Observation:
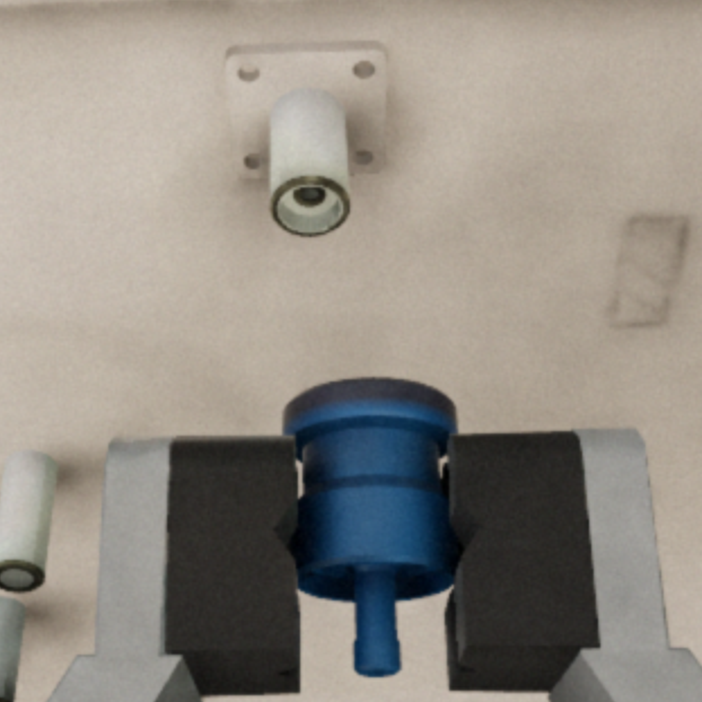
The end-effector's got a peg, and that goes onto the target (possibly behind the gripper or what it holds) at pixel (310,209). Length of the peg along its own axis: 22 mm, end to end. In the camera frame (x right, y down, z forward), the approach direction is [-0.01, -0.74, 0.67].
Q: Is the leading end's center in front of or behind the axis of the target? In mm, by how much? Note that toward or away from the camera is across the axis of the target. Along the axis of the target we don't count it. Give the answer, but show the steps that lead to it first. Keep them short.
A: Leading end at (369, 408), target at (310, 209)
Gap along the axis ≈ 34.0 mm
Pushed straight on, it lands at (353, 144)
Its miss has a component of 63.2 px toward the viewer
Scale that way ≈ 7.42 px/mm
Offset = 63.2 / 7.42 = 8.5 mm
Answer: 8.5 mm in front
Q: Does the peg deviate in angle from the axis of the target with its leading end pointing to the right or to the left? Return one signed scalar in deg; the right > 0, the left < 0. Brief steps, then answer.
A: Leading end at (369, 408)
20 mm back along its center line: (376, 647)
If it were straight, that would be at (381, 616)
The difference has a component of 5.2 px to the left
At about 13.13 px/mm, that's 5.2 / 13.13 = 0.4 mm
Its tail end leans asin(0.4 / 20) = 1° that way, so its leading end points to the right
Answer: 1
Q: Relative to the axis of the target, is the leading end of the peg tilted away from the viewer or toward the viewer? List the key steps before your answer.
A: If it were straight, the peg would be seen about 51° from end-on
It's seen about 68° from end-on
Its tail end leans 68 - 51 = 17° away from the viewer, so its leading end points toward the viewer
Answer: Toward
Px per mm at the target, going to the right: 9.6
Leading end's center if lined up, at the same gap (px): (317, 472)
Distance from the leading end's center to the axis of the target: 9.7 mm
